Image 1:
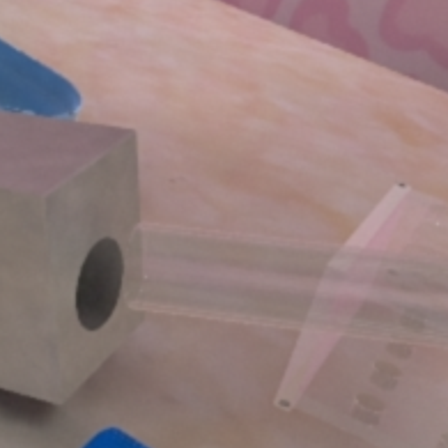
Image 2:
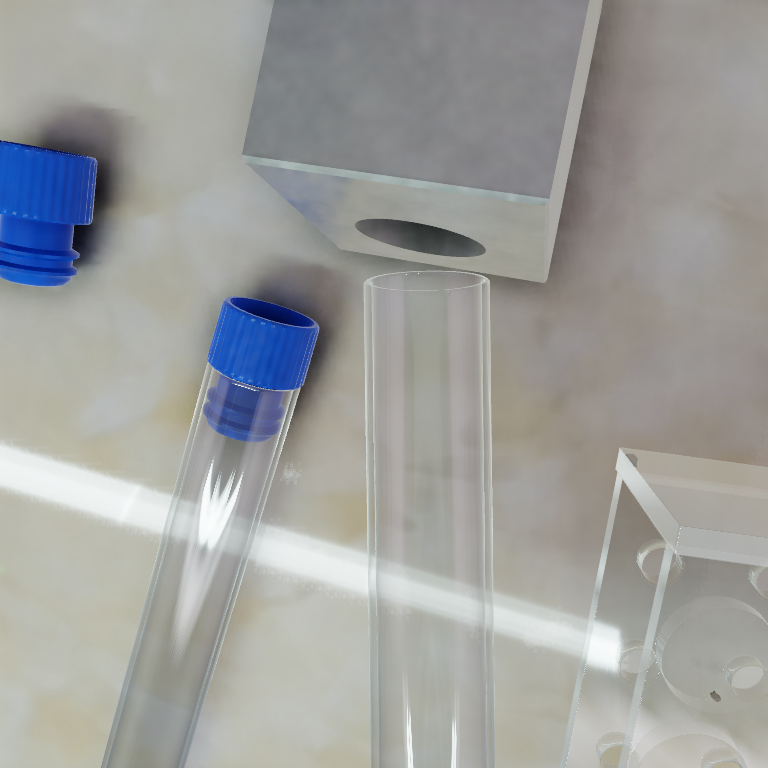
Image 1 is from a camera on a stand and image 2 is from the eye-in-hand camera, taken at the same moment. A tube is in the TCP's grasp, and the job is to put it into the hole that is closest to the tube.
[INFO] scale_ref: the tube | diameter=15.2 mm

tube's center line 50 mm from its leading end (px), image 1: (430, 300)
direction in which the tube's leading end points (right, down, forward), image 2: [-0.01, -1.00, 0.03]
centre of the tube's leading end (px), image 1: (135, 265)
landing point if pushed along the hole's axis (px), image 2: (435, 234)
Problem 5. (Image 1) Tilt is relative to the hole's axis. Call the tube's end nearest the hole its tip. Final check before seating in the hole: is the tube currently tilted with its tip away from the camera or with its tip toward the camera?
It is tilted with its tip 11° toward the camera.
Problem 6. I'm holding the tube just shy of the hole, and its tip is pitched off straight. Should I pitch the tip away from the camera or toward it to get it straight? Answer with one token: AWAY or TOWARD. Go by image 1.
AWAY
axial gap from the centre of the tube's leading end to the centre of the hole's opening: 5.8 mm
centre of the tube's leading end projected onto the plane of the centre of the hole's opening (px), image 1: (106, 259)
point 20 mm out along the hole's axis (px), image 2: (388, 393)
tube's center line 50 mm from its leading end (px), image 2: (432, 699)
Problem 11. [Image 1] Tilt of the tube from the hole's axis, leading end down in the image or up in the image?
down
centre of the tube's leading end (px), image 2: (426, 281)
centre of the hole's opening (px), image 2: (420, 239)
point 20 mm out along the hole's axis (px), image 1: (203, 307)
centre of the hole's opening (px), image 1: (100, 284)
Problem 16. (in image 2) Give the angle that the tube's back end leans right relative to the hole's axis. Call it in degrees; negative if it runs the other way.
12
